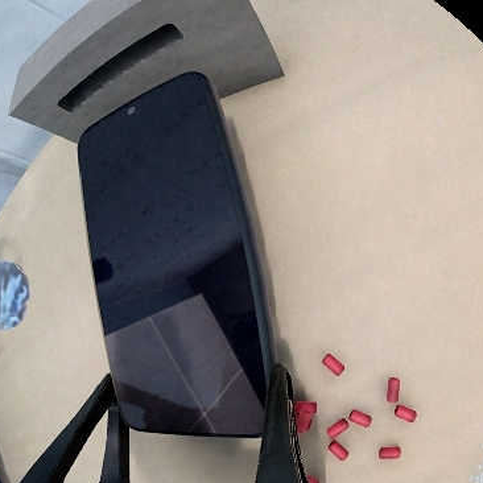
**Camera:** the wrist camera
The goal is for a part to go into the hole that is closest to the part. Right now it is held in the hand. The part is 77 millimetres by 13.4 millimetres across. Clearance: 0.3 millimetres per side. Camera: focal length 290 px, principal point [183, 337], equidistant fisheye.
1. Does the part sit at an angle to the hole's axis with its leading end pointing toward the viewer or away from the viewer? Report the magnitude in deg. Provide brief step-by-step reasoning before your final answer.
Leading end at [137, 103]
50 mm back along its center line: [151, 186]
If it were straight, that would be at [148, 180]
The difference has a component of 6.8 px away from the viewer
At about 1.19 px/mm, that's 6.8 / 1.19 = 5.7 mm
Its rear end leans asin(5.7 / 50) = 7° that way, so its leading end points toward the viewer
Answer: 7° toward
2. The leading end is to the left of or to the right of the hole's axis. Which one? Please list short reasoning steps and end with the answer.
Leading end at [137, 103], hole at [114, 69]
Gap along the axis ≈ 22.3 mm
Pushed straight in, it lands at [134, 79]
Its miss has a component of 18.5 px to the right
Scale that way ≈ 1.93 px/mm
Offset = 18.5 / 1.93 = 9.6 mm
Answer: right
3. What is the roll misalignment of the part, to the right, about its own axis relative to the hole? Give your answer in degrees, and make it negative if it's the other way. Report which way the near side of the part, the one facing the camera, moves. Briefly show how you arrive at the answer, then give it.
Across its leading end, its midline runs from [88, 133] to [198, 74]
Matched to the hole, that would run from [89, 134] to [197, 73]
So it's rolled about 1° to the right
Answer: +1
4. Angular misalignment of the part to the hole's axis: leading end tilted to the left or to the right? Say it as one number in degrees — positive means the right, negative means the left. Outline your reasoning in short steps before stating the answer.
Leading end at [137, 103]
50 mm back along its center line: [151, 186]
If it were straight, that would be at [148, 180]
The difference has a component of 3.0 px to the right
At about 2.35 px/mm, that's 3.0 / 2.35 = 1.3 mm
Its rear end leans asin(1.3 / 50) = 1° that way, so its leading end points to the left
Answer: -1
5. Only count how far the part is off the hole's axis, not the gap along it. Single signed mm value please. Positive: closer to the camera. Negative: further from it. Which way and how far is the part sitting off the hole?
-9.4
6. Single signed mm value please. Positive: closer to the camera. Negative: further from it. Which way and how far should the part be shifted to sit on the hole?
9.4
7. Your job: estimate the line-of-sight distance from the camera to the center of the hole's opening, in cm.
17.1 cm
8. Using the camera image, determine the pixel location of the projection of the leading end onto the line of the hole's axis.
[116, 93]
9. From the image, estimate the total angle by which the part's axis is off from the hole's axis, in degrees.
7
